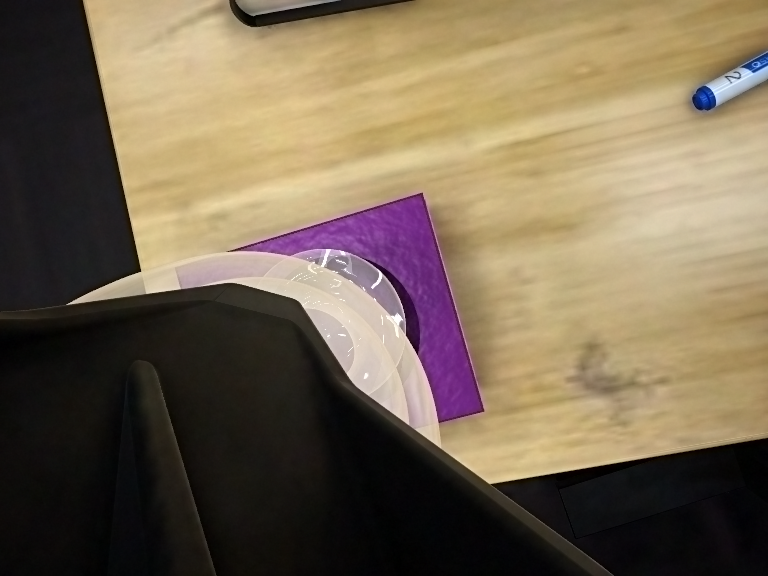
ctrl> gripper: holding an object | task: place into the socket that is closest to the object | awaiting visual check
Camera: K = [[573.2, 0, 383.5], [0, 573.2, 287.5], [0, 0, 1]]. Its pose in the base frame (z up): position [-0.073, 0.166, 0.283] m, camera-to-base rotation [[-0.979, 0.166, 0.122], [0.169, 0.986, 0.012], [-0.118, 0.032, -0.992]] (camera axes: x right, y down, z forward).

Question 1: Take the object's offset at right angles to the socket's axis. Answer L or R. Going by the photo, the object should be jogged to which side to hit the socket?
R

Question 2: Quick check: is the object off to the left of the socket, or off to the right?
It's off to the left.

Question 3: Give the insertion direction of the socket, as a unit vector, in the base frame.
[0.00, 0.00, -1.00]

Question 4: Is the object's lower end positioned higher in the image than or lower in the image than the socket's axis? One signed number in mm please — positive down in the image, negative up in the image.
-4

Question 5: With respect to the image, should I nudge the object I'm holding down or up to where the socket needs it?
down

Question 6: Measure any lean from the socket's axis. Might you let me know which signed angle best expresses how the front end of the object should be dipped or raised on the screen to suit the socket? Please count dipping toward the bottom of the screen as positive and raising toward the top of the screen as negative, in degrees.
+12°

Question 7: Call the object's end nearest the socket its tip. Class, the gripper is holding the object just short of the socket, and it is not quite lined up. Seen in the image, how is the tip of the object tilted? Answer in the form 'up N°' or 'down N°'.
up 12°

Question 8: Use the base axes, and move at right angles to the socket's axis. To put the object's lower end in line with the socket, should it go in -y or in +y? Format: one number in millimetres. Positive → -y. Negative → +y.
-4

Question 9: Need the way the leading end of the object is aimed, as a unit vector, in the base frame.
[-0.03, -0.20, -0.98]

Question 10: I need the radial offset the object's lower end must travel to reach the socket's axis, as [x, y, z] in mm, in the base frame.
[-2.4, 4.3, 0.0]

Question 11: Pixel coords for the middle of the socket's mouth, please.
(340, 334)

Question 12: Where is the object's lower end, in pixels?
(327, 326)

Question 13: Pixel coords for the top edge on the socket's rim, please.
(340, 254)

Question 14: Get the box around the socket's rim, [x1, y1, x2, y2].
[263, 254, 419, 413]

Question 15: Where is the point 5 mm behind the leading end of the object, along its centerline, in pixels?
(324, 330)

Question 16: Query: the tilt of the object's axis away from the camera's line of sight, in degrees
21

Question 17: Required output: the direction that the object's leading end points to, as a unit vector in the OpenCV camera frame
[0.11, -0.23, 0.97]

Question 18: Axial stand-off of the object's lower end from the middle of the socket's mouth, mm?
Can't tell exactly when looking along the axis: probably 0 to 18 mm. A side view would help.
